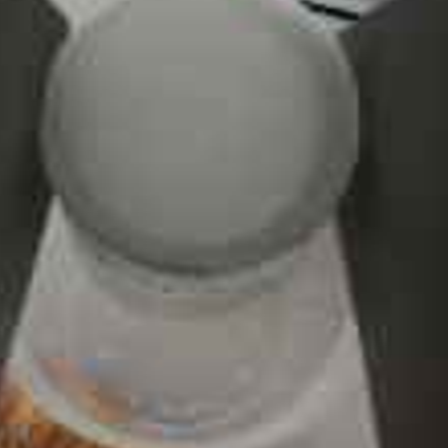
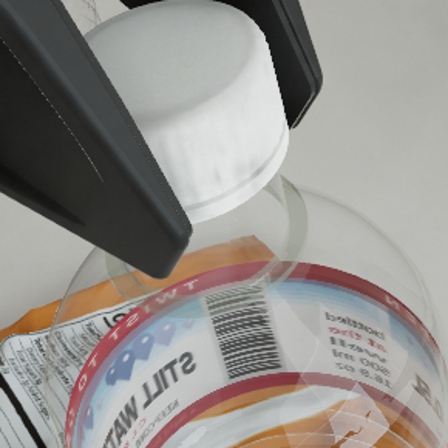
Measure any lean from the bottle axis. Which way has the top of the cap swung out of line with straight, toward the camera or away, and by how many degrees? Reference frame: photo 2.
Away from the camera, 1.5°
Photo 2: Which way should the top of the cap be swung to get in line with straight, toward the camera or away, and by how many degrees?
Toward the camera, 1.5°
